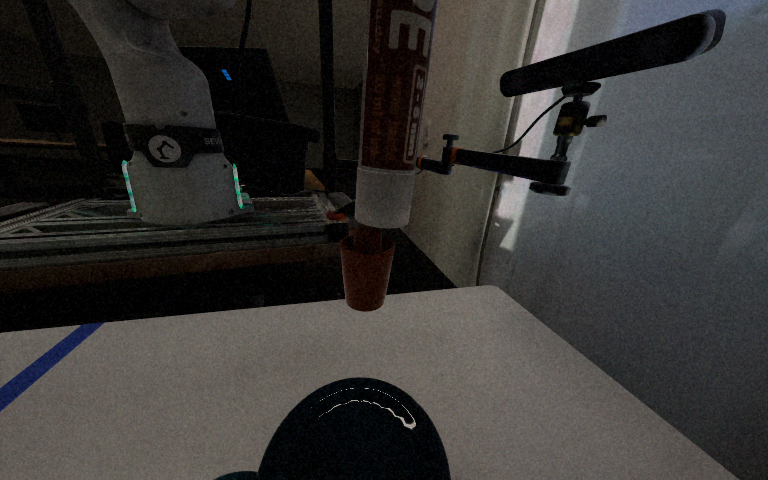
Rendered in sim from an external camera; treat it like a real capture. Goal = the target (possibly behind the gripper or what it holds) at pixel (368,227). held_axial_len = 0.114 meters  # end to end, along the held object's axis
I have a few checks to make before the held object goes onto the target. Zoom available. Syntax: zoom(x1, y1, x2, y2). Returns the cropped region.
zoom(310, 110, 440, 240)
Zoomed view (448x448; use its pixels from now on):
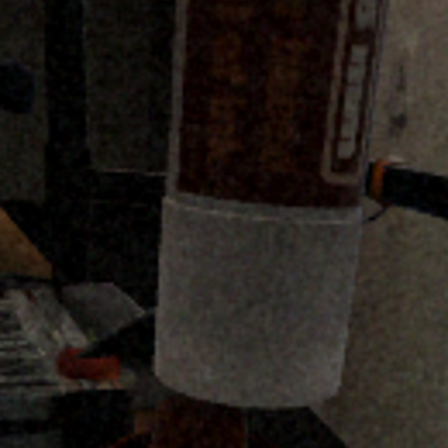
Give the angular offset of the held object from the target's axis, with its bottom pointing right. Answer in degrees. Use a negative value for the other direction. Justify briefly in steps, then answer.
Bottom at [246, 378]
20 mm back along its center line: [267, 160]
If it were straight, that would be at [260, 159]
The difference has a component of 7.3 px right
At about 11.39 px/mm, that's 7.3 / 11.39 = 0.6 mm
Its tail end leans asin(0.6 / 20) = 2° that way, so its bottom points left
So: -2
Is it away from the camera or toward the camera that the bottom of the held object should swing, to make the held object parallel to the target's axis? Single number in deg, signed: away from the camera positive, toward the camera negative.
-1
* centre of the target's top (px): [201, 404]
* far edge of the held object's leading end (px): [246, 353]
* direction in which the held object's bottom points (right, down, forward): [-0.10, 0.92, 0.37]
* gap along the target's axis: 2.7 mm
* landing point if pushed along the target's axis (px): [245, 404]
